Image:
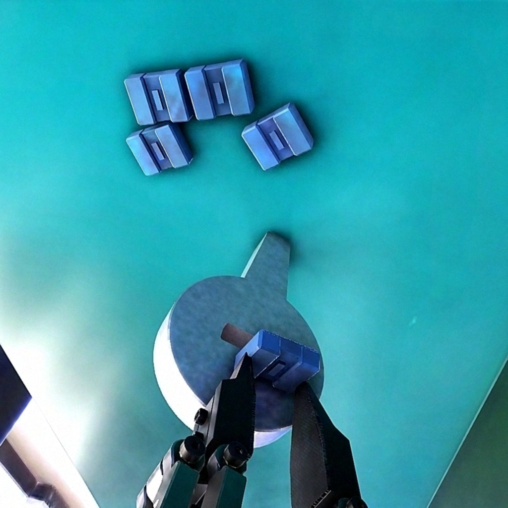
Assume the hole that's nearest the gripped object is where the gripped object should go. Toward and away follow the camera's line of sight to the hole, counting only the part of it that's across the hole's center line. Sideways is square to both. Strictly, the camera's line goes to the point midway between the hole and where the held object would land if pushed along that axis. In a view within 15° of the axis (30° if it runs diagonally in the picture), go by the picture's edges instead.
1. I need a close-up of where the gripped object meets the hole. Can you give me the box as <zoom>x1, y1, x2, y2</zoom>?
<zoom>140, 250, 350, 460</zoom>
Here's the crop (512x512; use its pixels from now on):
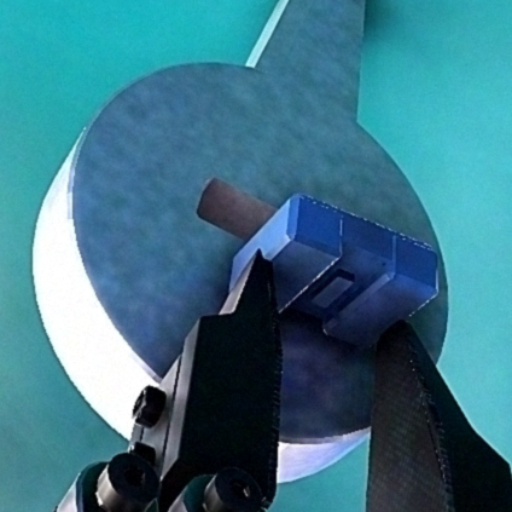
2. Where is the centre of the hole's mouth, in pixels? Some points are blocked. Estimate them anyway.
(271, 229)
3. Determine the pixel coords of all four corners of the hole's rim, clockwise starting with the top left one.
(208, 174), (343, 242), (334, 285), (194, 215)
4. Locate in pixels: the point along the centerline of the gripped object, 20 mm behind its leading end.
(356, 251)
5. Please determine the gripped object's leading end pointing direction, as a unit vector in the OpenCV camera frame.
[-0.47, 0.61, 0.64]
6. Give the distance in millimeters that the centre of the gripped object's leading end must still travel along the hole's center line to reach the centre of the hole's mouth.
1 mm
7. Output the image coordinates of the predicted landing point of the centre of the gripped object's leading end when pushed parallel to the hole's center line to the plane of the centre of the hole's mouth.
(297, 305)
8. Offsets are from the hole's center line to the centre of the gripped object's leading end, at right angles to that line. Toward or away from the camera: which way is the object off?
Toward the camera
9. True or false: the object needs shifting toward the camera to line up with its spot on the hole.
False
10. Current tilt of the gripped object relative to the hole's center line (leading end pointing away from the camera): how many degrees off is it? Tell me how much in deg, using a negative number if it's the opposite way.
0
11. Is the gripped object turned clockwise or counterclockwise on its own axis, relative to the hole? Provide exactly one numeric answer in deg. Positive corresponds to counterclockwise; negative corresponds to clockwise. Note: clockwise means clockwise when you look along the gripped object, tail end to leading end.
+7
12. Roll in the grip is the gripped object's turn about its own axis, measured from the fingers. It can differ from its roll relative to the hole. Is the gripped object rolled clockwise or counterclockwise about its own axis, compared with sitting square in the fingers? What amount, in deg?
counterclockwise, 7 degrees
